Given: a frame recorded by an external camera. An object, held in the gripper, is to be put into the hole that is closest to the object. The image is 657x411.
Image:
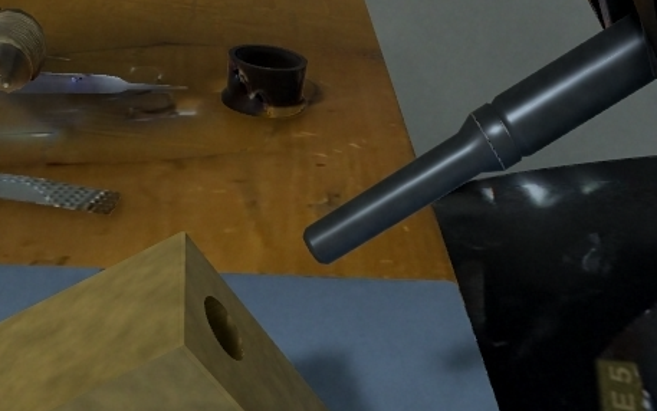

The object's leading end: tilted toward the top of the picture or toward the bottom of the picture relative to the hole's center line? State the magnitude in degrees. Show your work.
Leading end at (312, 249)
50 mm back along its center line: (596, 74)
If it were straight, that would be at (611, 101)
The difference has a component of 31.1 px toward the top of the picture
At about 6.83 px/mm, that's 31.1 / 6.83 = 4.6 mm
Its tail end leans asin(4.6 / 50) = 5° that way, so its leading end points toward the bottom of the picture
Answer: down, 5°
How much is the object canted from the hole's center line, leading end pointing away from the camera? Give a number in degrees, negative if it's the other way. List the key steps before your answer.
If it were straight, the object would be seen about 78° from end-on
It's seen about 79° from end-on
Its tail end leans 79 - 78 = 1° further from the camera, so its leading end points nearer to the camera
Answer: -1
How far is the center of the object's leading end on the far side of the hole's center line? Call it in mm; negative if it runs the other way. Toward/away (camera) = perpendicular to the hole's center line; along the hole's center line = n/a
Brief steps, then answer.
Leading end at (312, 249), hole at (224, 328)
Gap along the axis ≈ 17.2 mm
Pushed straight in, it lands at (213, 298)
Its miss has a component of 4.0 px further from the camera
Scale that way ≈ 2.12 px/mm
Offset = 4.0 / 2.12 = 1.9 mm
Answer: 1.9
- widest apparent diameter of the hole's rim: 72 px
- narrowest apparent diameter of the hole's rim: 23 px
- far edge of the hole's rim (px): (234, 322)
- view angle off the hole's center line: 72°
